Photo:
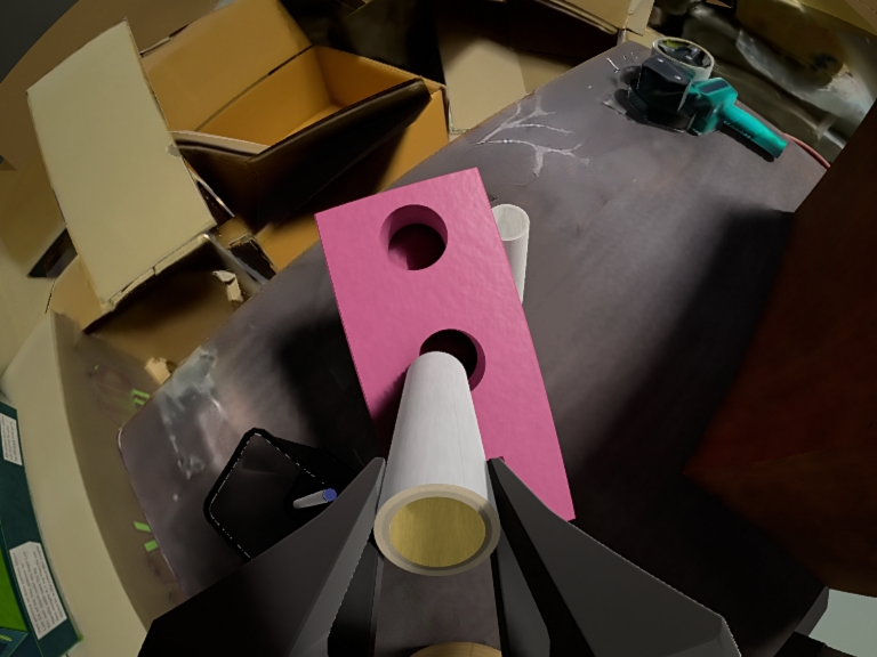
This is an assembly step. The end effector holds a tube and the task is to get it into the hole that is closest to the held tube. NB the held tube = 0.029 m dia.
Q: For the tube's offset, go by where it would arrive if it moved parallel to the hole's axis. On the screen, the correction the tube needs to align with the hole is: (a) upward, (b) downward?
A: (a) upward
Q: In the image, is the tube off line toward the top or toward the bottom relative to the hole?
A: Toward the bottom
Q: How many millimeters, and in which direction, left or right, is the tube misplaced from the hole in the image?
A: 7 mm, left
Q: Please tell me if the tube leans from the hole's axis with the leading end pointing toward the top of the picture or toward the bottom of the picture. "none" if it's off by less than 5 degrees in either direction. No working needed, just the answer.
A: up
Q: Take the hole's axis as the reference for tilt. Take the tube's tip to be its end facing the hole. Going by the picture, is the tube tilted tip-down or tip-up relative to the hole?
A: tip-up
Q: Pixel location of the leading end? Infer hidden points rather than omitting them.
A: [436, 380]
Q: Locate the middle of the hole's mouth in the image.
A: [451, 363]
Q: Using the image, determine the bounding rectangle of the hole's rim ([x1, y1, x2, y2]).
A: [416, 328, 485, 397]
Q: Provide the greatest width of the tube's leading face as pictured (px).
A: 60
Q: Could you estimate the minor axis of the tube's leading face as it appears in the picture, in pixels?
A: 57
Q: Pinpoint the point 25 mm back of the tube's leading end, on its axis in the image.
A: [436, 400]
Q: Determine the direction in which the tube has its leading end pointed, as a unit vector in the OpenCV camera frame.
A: [-0.01, -0.20, 0.98]
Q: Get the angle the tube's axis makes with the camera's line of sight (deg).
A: 19
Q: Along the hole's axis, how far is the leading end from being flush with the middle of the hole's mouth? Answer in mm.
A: Unclear from nearly end-on: probably 0 to 7 mm. A look from the side would help.
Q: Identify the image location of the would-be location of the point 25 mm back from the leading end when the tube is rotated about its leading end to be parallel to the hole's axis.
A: [437, 388]
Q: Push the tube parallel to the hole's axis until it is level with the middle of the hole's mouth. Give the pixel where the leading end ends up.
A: [436, 379]
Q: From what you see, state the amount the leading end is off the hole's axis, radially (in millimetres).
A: 11
